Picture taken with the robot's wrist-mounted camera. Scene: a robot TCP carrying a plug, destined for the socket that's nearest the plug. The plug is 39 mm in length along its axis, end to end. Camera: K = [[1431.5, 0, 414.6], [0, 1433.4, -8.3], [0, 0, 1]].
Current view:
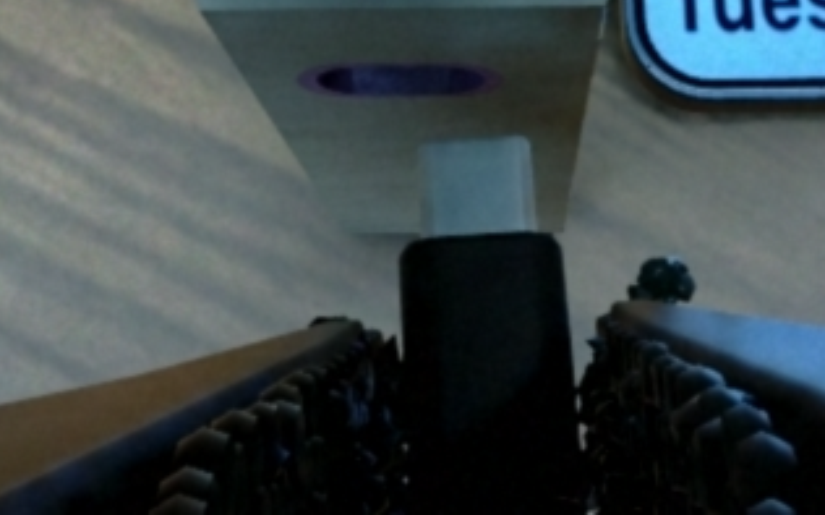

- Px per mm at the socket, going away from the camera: 3.5
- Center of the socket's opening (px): [400, 81]
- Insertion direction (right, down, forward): [0.01, -0.94, 0.33]
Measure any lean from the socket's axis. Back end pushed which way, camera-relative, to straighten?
Away from the camera.
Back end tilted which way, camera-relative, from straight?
Toward the camera.
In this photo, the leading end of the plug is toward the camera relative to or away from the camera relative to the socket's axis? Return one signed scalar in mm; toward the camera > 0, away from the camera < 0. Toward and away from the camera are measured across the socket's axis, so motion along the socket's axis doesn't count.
3.6
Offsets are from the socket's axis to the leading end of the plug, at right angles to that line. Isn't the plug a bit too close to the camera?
Yes
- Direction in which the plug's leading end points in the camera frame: [-0.05, -0.91, 0.42]
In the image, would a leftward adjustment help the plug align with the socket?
Yes
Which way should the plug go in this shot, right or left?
It should go left.
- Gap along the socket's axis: 5.7 mm
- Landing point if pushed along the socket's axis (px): [472, 68]
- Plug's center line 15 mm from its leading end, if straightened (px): [473, 352]
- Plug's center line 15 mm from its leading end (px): [486, 348]
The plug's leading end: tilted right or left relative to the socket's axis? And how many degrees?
Left, 3.5°
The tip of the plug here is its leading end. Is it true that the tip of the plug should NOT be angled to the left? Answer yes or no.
yes
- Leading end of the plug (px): [472, 142]
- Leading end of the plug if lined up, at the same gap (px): [399, 152]
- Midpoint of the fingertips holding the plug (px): [490, 405]
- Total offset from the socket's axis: 6.5 mm
